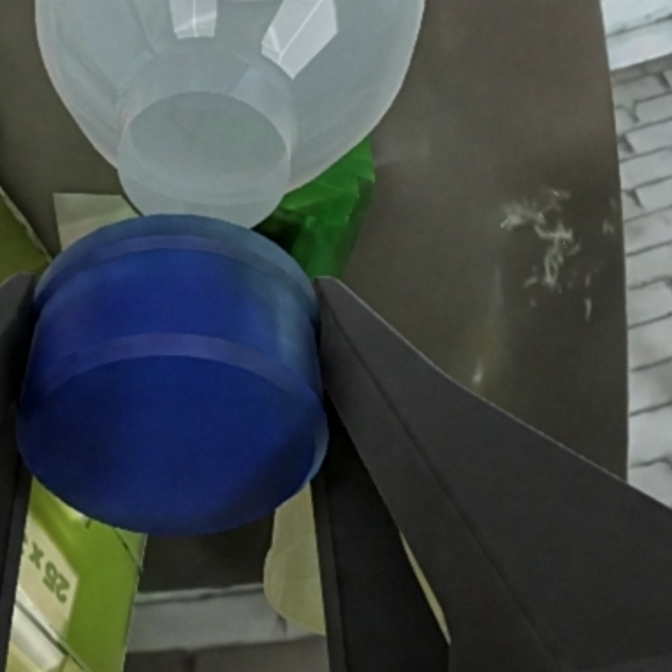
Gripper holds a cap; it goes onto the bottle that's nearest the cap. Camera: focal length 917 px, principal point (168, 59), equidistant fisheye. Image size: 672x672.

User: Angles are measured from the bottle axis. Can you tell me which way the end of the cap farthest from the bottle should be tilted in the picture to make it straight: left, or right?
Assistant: Left

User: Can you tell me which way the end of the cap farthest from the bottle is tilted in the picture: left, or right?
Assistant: Right

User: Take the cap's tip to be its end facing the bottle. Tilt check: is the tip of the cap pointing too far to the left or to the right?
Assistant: left

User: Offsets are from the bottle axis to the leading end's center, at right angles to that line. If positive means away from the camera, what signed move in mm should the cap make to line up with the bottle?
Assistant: -2.6 mm

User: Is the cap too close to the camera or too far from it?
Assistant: Too far
